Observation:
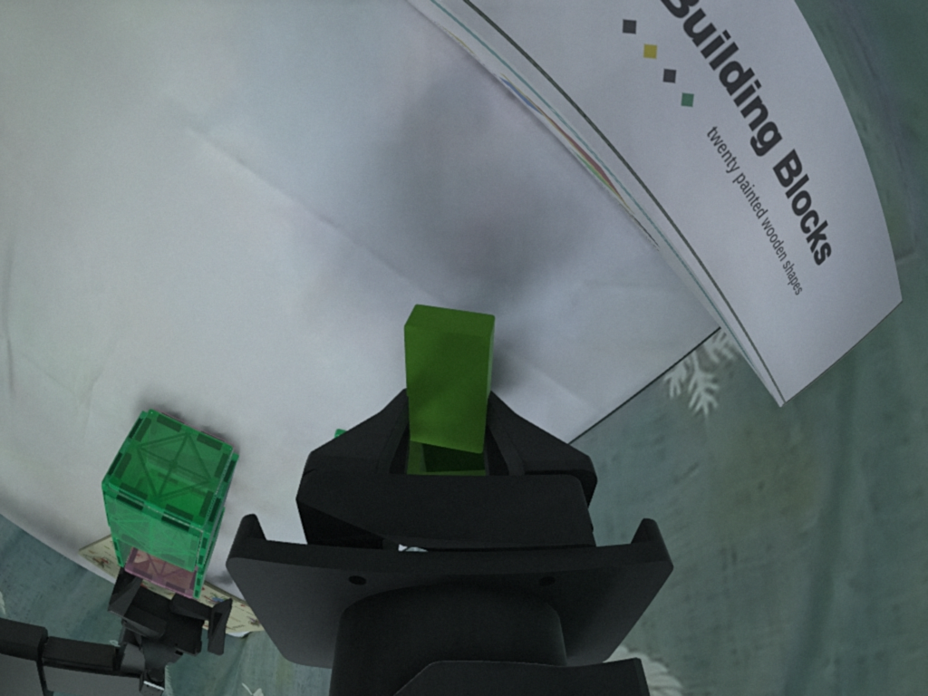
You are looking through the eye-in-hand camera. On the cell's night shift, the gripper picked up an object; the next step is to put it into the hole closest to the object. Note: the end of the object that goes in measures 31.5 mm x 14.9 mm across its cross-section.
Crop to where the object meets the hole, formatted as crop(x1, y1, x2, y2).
crop(350, 310, 610, 570)
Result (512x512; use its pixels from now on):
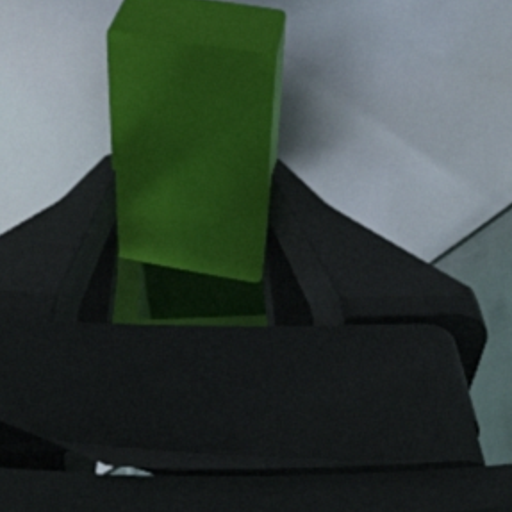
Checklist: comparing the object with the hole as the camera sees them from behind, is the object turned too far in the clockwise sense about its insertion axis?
Yes
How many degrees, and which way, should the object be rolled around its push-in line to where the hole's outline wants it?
11° counterclockwise.
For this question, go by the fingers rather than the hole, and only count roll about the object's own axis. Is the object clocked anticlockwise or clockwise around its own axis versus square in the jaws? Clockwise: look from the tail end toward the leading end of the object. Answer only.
Clockwise
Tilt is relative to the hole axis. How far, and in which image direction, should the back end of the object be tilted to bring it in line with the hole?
6° to the left
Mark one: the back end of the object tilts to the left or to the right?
right
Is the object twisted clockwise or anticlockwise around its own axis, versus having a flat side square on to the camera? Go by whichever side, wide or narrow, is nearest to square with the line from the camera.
Clockwise
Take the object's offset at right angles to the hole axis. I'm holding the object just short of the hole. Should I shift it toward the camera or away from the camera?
I should shift it away from the camera.
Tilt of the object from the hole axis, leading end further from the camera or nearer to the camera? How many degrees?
1° further
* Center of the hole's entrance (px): [216, 283]
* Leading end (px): [194, 245]
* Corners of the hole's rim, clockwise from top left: [140, 255], [290, 248], [296, 313], [136, 320]
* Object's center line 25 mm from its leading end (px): [200, 160]
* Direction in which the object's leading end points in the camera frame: [-0.07, 0.79, 0.61]
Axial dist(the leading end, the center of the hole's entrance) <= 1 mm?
No
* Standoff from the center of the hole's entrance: 24 mm
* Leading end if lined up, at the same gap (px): [210, 213]
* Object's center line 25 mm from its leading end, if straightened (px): [186, 159]
